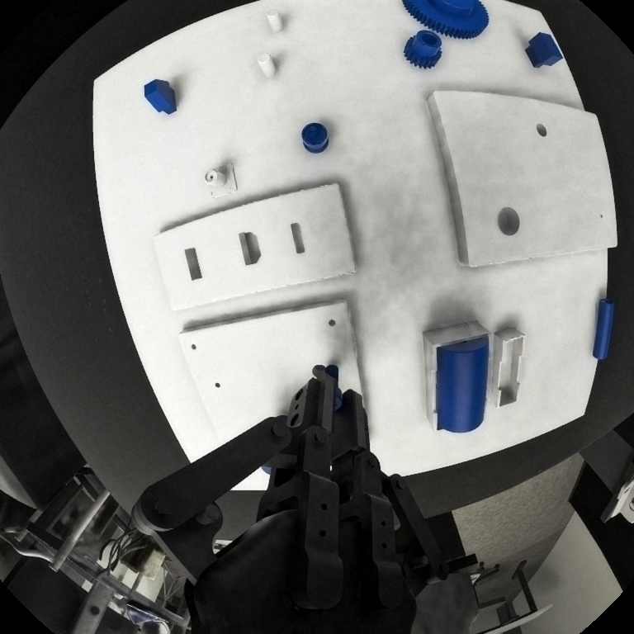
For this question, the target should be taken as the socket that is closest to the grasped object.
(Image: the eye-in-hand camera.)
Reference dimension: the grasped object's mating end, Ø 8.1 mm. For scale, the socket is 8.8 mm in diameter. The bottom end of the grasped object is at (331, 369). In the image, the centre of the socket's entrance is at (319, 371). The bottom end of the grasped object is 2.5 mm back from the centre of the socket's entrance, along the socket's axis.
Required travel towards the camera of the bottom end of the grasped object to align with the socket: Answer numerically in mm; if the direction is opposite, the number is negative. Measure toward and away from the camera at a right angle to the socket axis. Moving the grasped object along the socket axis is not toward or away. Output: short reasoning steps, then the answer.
Leading end at (331, 369), socket at (319, 371)
Gap along the axis ≈ 2.5 mm
Pushed straight in, it lands at (331, 367)
Its miss has a component of 4.7 px closer to the camera
Scale that way ≈ 1.46 px/mm
Offset = 4.7 / 1.46 = 3.2 mm
=> -3.2

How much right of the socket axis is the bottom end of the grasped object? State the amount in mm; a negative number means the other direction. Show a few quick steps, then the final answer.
Leading end at (331, 369), socket at (319, 371)
Gap along the axis ≈ 2.5 mm
Pushed straight in, it lands at (331, 367)
Its miss has a component of 12.0 px right
Scale that way ≈ 1.65 px/mm
Offset = 12.0 / 1.65 = 7.3 mm
=> 7.3

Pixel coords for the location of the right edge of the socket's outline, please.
(326, 371)

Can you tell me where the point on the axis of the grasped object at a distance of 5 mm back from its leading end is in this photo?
(331, 374)

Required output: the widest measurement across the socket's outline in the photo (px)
15 px

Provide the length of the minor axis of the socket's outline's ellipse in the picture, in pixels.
13 px

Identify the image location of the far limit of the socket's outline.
(319, 377)

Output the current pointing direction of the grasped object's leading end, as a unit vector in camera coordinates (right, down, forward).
[0.08, -0.50, 0.86]

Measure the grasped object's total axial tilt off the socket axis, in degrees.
13°
